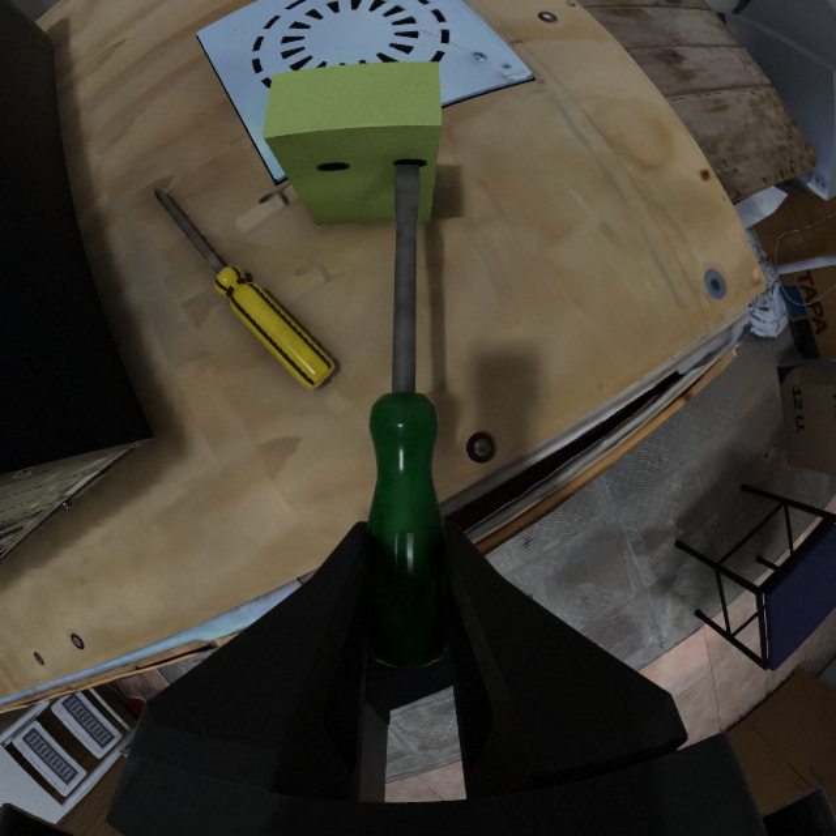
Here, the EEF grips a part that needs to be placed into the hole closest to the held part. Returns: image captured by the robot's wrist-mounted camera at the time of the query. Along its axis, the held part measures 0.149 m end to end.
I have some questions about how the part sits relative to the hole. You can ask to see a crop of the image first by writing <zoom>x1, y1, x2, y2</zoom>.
<zoom>350, 80, 500, 230</zoom>
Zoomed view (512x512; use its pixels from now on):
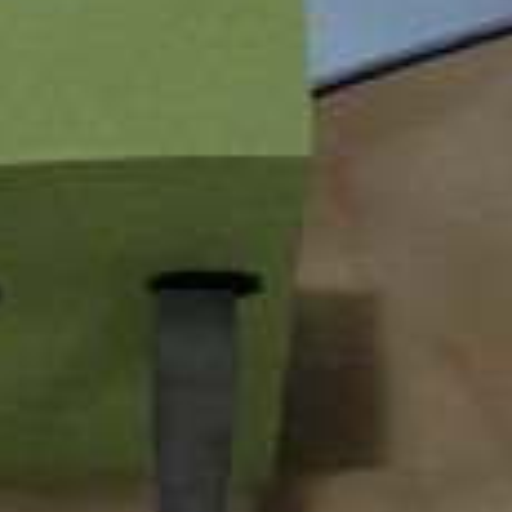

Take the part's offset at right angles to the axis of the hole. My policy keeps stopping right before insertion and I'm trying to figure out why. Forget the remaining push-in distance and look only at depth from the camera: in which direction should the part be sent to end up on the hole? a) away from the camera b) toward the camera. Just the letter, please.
a

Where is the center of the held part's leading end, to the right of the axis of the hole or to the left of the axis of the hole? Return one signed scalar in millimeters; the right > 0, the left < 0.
-1

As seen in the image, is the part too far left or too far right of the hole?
Too far left

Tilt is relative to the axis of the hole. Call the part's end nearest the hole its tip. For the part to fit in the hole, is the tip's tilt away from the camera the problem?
Yes

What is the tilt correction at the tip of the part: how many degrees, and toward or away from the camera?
13° toward the camera
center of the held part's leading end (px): (196, 292)
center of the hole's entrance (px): (205, 284)
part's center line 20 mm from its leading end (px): (195, 449)
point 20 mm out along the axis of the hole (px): (208, 459)
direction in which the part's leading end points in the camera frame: [-0.01, -0.99, 0.14]
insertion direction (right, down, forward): [-0.02, -1.00, -0.08]
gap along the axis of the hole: 2 mm
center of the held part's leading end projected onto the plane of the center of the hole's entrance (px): (196, 273)
